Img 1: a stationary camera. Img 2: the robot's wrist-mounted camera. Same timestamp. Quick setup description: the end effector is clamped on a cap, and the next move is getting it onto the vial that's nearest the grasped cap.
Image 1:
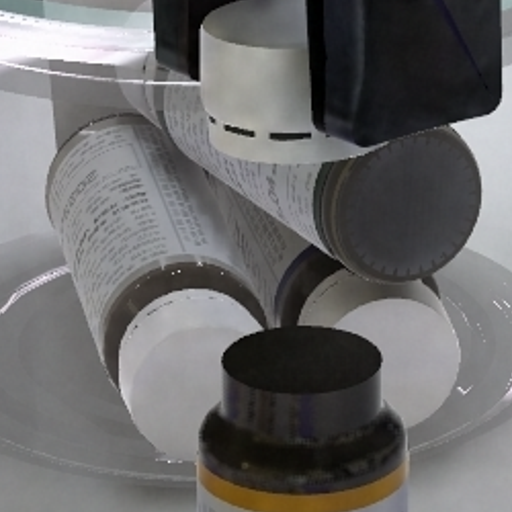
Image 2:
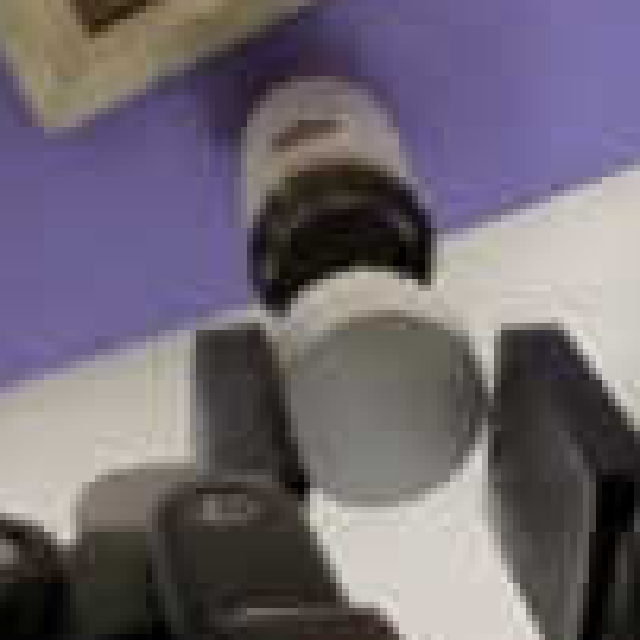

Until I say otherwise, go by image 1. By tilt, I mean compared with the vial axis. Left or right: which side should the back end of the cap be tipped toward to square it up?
Right
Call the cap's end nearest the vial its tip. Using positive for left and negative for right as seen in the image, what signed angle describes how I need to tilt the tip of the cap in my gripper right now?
2°
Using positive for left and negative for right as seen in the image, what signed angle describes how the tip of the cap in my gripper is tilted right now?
-2°
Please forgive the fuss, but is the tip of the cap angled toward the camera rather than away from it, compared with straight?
Yes
